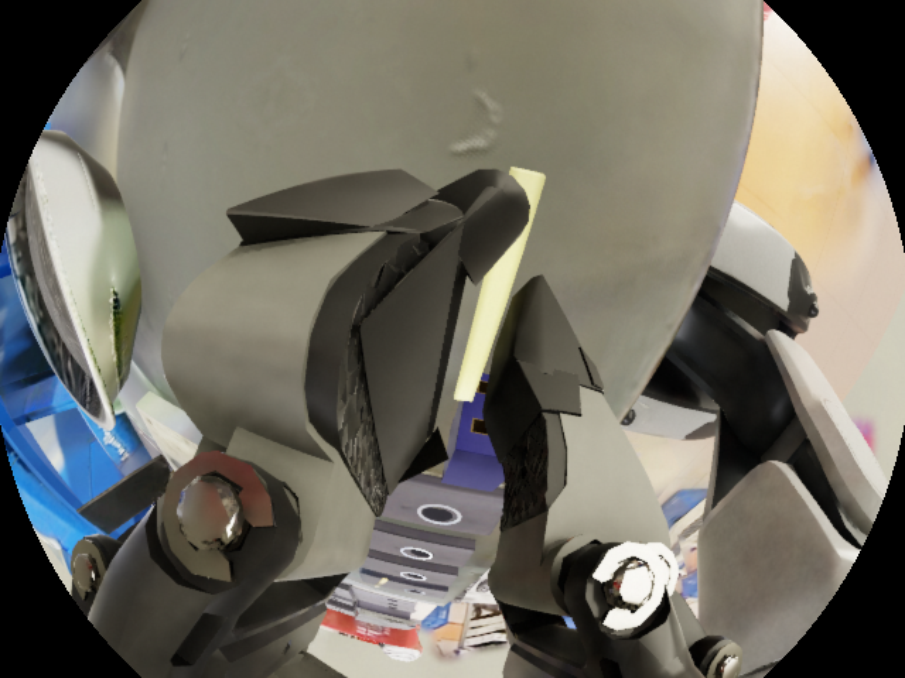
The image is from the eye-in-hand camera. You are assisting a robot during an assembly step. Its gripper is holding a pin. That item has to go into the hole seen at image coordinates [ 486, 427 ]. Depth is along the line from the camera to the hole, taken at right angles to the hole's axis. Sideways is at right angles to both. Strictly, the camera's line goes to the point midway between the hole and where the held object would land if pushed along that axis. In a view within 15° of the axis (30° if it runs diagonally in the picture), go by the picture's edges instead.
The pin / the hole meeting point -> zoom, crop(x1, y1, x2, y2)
crop(390, 320, 540, 470)
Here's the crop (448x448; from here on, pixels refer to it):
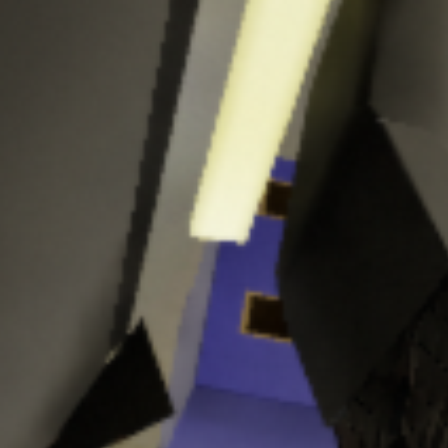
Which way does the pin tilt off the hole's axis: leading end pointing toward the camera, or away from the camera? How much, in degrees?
Toward, 1°
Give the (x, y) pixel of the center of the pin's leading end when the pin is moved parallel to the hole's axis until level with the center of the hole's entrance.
(214, 242)
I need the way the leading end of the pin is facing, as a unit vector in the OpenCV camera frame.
[-0.13, 0.65, 0.75]
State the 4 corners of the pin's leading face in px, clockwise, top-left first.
(191, 219), (245, 226), (244, 242), (190, 236)
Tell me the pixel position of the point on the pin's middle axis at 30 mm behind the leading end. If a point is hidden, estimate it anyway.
(280, 26)
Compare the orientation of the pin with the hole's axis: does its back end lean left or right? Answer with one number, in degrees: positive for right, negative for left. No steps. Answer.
-1
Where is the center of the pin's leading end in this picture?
(218, 231)
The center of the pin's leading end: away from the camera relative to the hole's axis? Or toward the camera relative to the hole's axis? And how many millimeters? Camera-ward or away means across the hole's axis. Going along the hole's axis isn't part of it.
Away, 5.0 mm
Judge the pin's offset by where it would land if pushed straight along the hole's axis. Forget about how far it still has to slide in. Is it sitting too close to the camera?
No
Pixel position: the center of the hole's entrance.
(286, 320)
